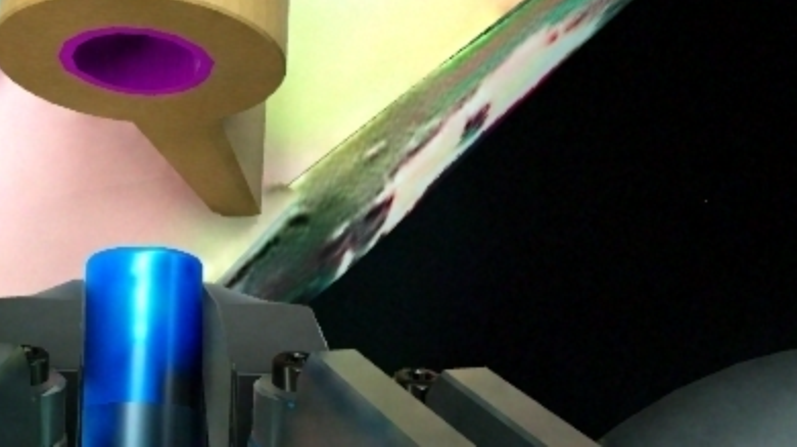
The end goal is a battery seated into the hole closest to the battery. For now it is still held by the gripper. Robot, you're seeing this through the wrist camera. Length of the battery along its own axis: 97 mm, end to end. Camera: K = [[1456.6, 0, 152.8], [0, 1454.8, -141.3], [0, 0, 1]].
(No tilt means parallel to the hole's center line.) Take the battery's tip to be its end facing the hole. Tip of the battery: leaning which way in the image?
Left
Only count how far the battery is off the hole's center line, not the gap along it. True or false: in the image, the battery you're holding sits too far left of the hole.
False
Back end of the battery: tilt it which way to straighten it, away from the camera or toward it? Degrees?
Toward the camera, 4°
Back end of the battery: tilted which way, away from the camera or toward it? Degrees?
Away from the camera, 4°
